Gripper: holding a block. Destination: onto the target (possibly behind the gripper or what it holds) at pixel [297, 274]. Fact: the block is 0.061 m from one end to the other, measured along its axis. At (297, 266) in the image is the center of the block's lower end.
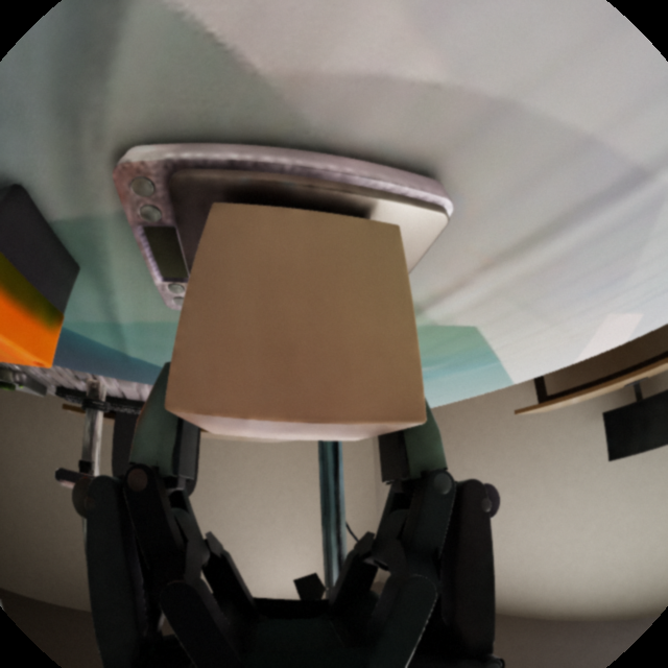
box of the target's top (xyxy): [162, 175, 456, 328]
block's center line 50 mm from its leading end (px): (292, 399)
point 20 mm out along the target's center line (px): (296, 314)
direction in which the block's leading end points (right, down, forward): [-0.01, -0.92, 0.40]
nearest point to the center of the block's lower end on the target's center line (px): (296, 290)
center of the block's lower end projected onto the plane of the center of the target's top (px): (298, 250)
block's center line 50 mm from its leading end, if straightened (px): (296, 399)
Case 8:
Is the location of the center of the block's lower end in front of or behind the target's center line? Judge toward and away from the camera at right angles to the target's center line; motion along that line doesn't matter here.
in front
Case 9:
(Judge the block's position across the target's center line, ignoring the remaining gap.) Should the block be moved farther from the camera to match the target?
Yes
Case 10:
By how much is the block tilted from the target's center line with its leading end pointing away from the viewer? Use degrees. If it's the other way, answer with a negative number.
0
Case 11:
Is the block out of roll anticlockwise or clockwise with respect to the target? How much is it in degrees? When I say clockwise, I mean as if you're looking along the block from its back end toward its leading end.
anticlockwise, 2°
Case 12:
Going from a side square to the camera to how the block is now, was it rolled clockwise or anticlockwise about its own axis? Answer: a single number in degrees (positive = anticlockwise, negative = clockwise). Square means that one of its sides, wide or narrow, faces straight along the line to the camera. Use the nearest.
-4
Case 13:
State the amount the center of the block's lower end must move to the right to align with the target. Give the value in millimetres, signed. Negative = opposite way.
0
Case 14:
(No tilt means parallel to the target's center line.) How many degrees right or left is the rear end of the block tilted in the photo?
2° left.
